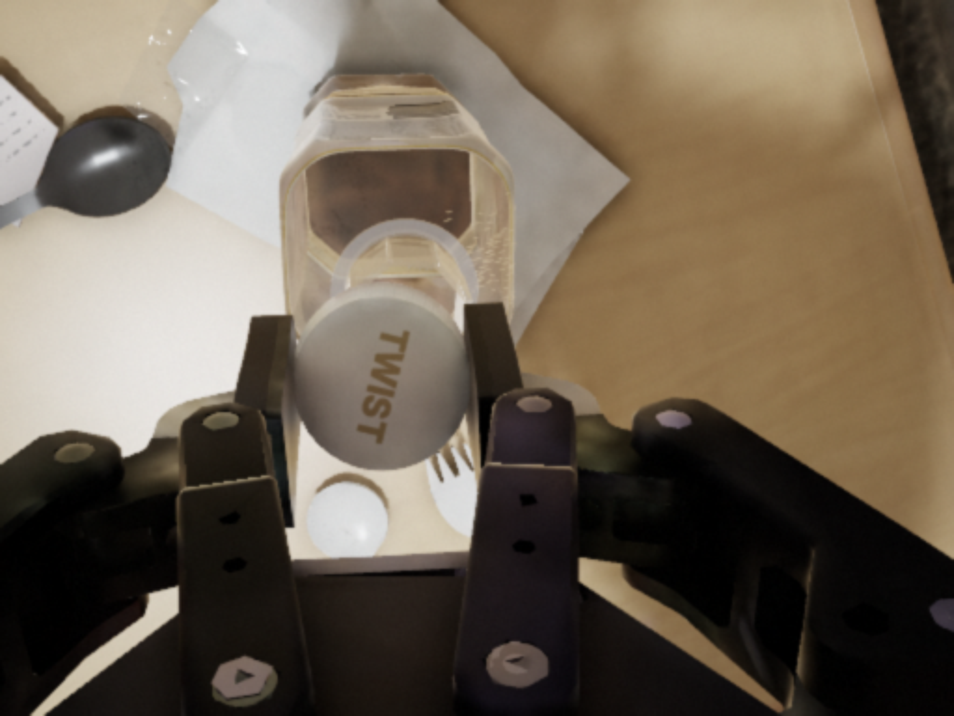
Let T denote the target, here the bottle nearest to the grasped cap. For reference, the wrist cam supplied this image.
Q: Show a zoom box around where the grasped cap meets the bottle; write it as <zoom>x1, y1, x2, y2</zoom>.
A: <zoom>180, 160, 490, 470</zoom>
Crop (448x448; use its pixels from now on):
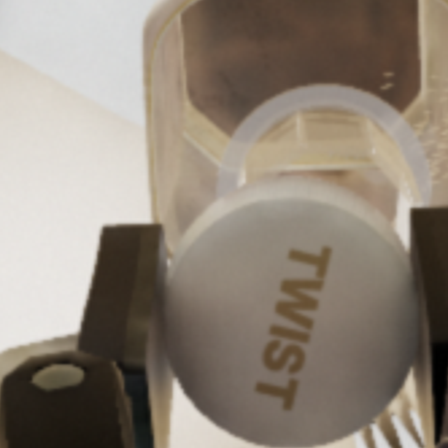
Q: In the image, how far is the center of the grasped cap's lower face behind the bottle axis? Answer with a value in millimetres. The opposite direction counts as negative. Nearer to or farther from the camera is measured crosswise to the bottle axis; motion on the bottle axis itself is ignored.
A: 2.0
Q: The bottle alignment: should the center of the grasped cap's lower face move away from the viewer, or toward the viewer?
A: Toward
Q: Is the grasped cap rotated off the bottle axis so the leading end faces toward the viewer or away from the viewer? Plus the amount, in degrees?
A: Away, 14°
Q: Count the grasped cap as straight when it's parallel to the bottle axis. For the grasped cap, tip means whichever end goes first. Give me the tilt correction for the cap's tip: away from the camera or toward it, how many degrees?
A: Toward the camera, 14°
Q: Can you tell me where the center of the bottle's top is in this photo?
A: [331, 231]
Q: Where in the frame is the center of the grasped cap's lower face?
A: [291, 300]
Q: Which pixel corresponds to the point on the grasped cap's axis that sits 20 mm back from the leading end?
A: [290, 321]
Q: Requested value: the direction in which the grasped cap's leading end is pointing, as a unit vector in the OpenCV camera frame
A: [-0.09, -0.11, 0.99]
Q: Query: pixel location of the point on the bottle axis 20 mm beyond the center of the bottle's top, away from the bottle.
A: [338, 279]
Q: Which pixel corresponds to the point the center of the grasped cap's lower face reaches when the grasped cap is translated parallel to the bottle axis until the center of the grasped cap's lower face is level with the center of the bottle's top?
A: [288, 248]
